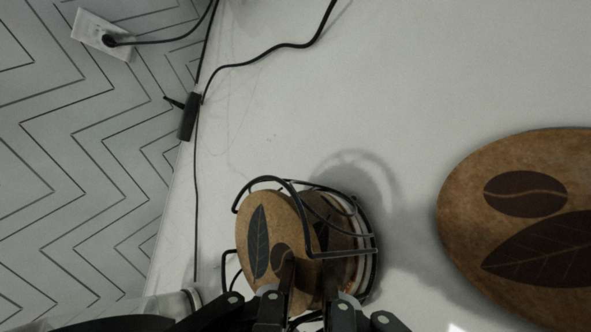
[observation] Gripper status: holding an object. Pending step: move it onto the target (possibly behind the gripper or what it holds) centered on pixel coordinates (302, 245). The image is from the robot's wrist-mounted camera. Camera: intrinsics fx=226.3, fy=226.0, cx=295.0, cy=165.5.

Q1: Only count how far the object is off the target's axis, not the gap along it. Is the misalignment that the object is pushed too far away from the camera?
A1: Yes
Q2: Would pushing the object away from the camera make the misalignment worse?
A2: Yes
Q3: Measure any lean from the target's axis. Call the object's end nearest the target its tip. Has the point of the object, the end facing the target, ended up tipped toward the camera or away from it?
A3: Away from it
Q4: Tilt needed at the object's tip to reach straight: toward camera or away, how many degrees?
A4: Toward, 2°
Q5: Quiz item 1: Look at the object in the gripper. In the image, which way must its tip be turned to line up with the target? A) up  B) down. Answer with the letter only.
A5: B
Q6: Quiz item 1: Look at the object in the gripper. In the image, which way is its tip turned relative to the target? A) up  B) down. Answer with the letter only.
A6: A
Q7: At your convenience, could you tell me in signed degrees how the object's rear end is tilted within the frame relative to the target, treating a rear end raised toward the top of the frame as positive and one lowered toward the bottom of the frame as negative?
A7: -16°
